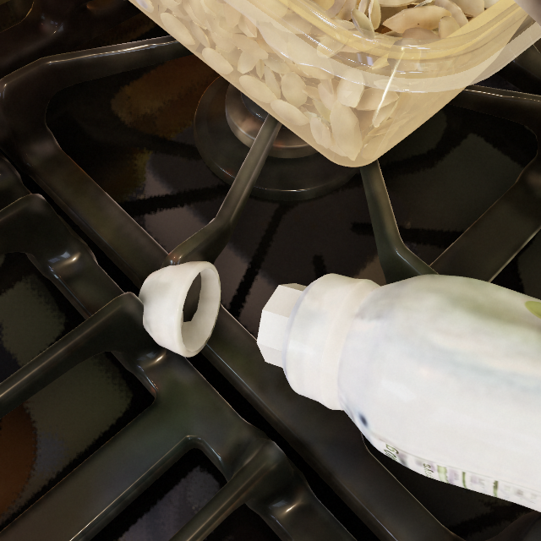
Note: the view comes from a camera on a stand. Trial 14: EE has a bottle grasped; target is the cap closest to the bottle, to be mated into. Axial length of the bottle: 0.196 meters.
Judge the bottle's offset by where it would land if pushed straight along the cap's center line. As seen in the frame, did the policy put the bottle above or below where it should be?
Above
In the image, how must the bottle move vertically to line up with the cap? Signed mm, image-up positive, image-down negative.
-1.5 mm
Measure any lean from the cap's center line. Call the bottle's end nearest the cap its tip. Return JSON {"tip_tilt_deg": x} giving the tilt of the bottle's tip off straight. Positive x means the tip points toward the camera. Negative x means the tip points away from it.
{"tip_tilt_deg": -12}
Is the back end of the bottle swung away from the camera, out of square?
No
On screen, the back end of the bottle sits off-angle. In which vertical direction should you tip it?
Up
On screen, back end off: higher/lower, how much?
Lower, 5°
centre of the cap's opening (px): (201, 310)
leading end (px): (280, 321)
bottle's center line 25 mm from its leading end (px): (352, 344)
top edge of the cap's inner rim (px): (210, 268)
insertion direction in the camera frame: [-0.94, -0.17, 0.31]
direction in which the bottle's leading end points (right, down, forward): [-0.84, -0.22, 0.50]
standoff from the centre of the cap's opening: 27.2 mm
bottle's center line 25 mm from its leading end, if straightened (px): (358, 338)
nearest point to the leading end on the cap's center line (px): (279, 326)
